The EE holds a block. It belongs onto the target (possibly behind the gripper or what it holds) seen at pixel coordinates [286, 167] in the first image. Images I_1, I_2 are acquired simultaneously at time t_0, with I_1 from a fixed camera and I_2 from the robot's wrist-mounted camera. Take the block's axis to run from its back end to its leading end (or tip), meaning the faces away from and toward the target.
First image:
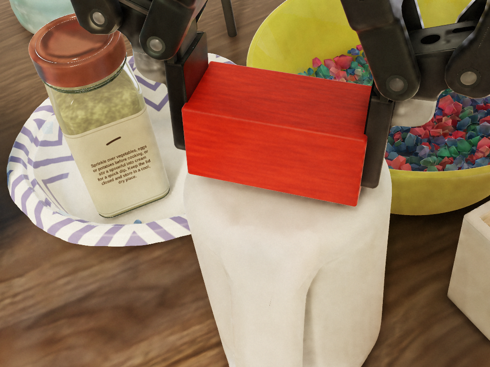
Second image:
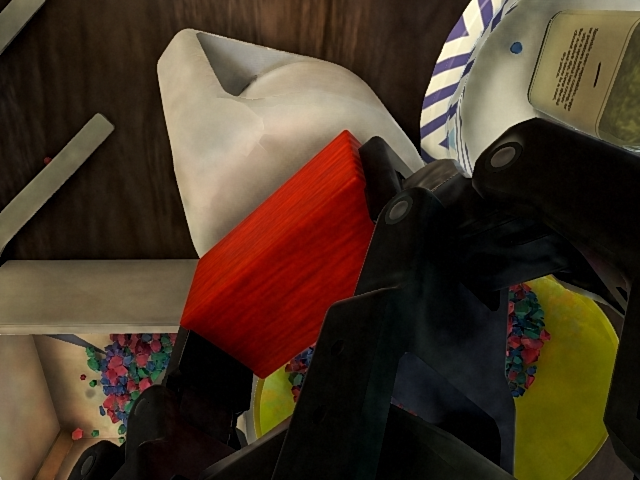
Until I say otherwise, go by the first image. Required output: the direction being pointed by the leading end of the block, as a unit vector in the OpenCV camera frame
[0.02, 0.72, 0.69]

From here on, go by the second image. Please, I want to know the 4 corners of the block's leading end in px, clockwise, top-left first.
x=197, y=259, x=346, y=126, x=414, y=198, x=268, y=312

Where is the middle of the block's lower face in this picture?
x=302, y=230

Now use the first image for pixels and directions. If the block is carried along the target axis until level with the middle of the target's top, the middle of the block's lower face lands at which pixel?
x=280, y=172

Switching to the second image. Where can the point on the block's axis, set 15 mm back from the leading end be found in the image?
x=303, y=259

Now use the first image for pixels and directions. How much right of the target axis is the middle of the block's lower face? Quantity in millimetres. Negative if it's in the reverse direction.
-2.2

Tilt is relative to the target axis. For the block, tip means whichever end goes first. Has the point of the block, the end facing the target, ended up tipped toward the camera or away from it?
Toward the camera

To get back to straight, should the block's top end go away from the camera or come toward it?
Toward

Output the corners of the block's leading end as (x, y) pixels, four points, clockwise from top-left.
x=213, y=124, x=370, y=152, x=356, y=208, x=186, y=174

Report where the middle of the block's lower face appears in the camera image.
x=279, y=163

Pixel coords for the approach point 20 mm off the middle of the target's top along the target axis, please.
x=282, y=127

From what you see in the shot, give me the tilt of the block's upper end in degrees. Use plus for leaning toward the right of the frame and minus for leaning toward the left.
6°

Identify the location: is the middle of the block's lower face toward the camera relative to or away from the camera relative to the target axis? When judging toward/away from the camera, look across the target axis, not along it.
toward

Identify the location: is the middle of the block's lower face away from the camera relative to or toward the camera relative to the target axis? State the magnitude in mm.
2.3 mm toward

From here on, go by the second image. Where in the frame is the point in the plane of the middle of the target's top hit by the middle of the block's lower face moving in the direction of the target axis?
x=302, y=223

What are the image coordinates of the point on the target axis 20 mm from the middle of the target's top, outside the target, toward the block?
x=306, y=263

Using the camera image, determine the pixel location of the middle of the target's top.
x=306, y=232
